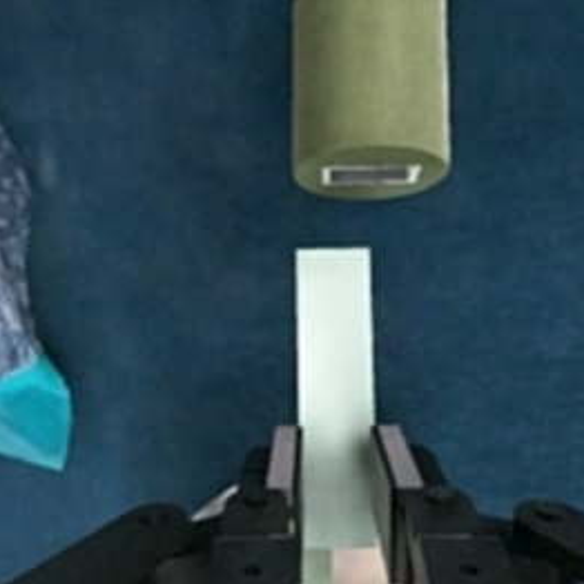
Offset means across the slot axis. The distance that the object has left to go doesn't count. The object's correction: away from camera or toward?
Toward the camera.
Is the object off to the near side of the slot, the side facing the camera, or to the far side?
far
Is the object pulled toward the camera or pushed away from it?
pushed
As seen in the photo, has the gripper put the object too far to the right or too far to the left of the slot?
It has put it too far to the left.
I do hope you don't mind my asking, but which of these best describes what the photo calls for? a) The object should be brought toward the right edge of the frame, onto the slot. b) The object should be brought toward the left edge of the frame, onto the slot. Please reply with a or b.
a
